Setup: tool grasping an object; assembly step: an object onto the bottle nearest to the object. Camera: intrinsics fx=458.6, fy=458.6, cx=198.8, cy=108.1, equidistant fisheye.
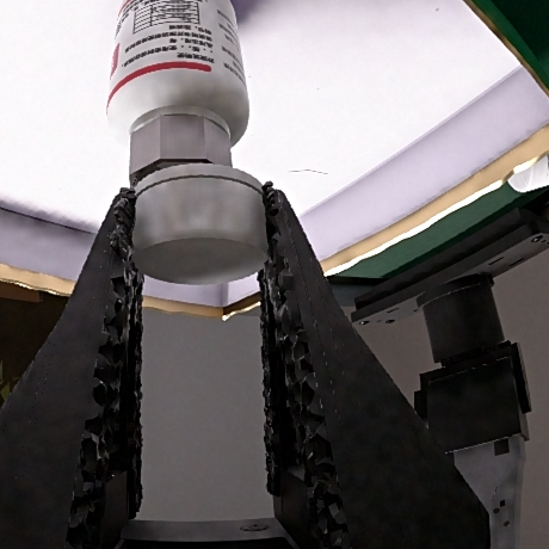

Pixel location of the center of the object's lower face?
(199, 199)

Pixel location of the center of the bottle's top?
(180, 186)

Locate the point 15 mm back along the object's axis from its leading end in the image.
(200, 263)

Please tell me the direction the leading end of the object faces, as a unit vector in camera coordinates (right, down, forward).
[-0.01, -0.76, 0.65]

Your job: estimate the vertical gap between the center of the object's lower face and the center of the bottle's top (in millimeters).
3.5 mm

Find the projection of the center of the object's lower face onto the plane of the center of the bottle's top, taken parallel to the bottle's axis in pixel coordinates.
(198, 185)

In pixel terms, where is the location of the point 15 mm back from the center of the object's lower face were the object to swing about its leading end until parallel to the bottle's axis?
(203, 263)

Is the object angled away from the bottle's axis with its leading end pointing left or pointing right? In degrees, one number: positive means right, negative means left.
2

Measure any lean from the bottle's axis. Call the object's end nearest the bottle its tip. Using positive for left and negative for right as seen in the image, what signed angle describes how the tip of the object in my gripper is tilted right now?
-2°
